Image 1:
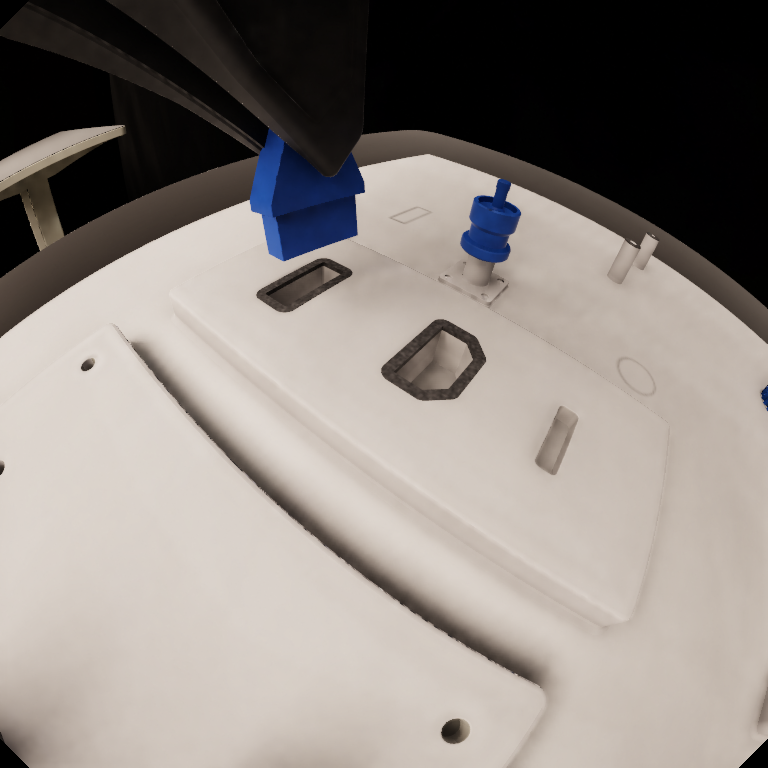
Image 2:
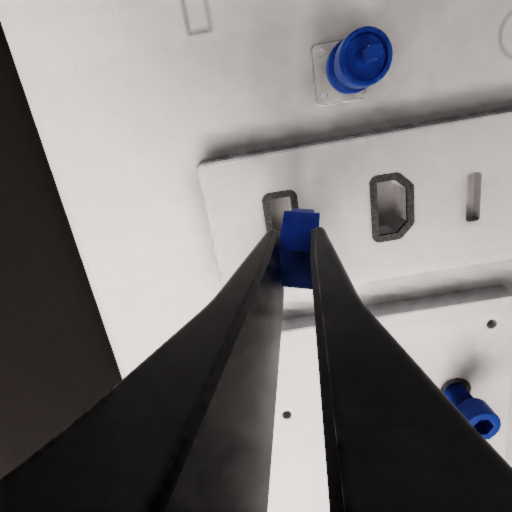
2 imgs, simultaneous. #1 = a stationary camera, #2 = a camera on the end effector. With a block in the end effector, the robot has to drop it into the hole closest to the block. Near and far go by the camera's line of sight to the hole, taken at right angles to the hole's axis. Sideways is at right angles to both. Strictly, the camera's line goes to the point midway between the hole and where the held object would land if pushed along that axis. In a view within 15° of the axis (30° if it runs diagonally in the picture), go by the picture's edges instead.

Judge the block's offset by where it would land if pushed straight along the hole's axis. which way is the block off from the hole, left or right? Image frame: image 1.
right
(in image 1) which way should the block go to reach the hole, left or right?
left
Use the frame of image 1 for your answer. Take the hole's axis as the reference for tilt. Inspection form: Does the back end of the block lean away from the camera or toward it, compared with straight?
The back end leans 8° away from the camera.
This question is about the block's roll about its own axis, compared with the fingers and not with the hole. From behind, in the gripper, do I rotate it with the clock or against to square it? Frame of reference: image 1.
against
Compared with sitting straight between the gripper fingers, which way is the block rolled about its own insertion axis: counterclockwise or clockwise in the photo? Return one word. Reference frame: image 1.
clockwise
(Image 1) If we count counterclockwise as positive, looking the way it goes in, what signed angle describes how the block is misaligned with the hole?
-11°
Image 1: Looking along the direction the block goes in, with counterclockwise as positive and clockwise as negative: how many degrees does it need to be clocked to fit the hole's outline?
11°
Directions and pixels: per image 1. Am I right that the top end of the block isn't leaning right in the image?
Yes
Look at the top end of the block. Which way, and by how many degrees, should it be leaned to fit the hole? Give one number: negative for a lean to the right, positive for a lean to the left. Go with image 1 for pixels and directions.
-7°
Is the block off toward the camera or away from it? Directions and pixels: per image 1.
toward
